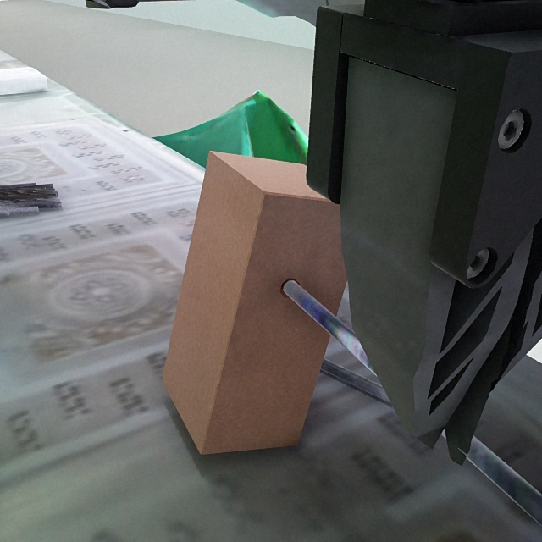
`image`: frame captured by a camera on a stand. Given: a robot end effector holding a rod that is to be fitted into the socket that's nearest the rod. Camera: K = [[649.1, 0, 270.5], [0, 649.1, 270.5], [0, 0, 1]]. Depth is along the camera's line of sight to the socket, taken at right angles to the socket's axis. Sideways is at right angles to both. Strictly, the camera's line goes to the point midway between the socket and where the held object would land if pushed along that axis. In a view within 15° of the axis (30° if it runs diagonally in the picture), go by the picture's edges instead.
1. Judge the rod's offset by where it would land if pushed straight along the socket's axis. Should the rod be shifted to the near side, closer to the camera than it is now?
No
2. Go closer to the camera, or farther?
Farther.
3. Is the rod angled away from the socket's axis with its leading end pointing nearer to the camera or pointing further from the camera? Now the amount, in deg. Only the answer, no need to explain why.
5 deg nearer
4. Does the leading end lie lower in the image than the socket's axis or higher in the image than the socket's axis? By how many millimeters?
0.1 mm higher
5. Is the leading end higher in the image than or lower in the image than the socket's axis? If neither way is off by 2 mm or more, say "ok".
ok
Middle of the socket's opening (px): (290, 288)
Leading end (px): (289, 286)
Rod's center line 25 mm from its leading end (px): (335, 327)
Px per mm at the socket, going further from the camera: 2.5
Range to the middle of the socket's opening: 20.4 cm
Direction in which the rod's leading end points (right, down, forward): [-0.50, -0.44, 0.75]
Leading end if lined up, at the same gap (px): (292, 290)
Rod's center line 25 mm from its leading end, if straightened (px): (329, 325)
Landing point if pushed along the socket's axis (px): (287, 284)
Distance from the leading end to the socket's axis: 1.8 mm
